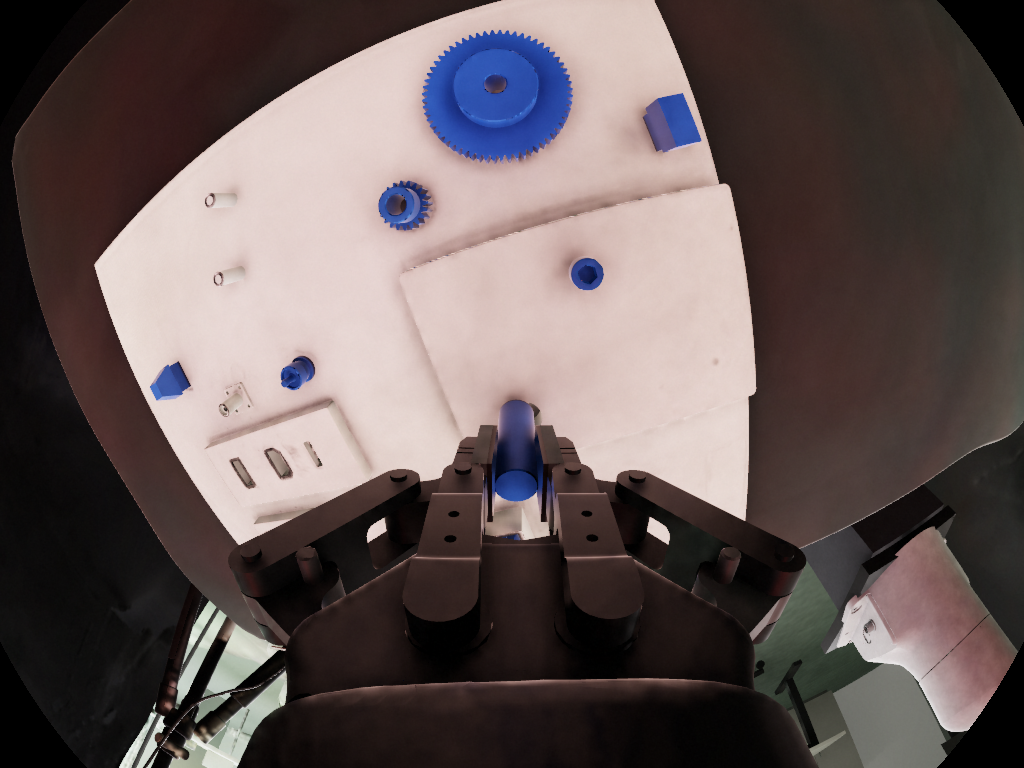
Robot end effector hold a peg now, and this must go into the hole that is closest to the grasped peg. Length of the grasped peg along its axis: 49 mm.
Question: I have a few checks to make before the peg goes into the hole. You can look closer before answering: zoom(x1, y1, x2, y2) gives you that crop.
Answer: zoom(450, 360, 590, 500)
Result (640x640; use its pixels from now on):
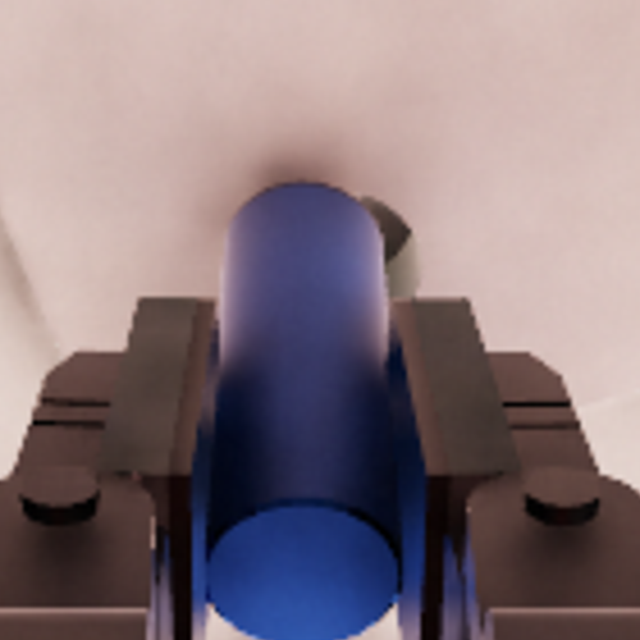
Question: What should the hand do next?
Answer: Swing the peg's tail end 4° toward the viewer, pivoting on its leading end. Move the peg 3.6 mm to the right and 3.6 mm away from the viewer. Then guide it straight in.
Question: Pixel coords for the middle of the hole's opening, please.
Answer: (338,268)
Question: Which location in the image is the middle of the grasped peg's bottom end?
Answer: (303,247)
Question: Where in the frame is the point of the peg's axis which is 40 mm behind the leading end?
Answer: (302,503)
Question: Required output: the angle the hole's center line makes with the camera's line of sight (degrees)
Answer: 28°
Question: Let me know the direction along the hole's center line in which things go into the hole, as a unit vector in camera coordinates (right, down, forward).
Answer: [0.02, -0.40, 0.92]
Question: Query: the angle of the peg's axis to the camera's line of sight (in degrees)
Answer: 32°
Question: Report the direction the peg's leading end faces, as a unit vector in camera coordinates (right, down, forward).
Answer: [0.01, -0.46, 0.89]
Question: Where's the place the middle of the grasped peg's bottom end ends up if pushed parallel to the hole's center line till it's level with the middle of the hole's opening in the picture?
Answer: (303,237)
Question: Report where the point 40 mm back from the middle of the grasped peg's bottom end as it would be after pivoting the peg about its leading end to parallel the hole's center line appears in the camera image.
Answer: (299,476)
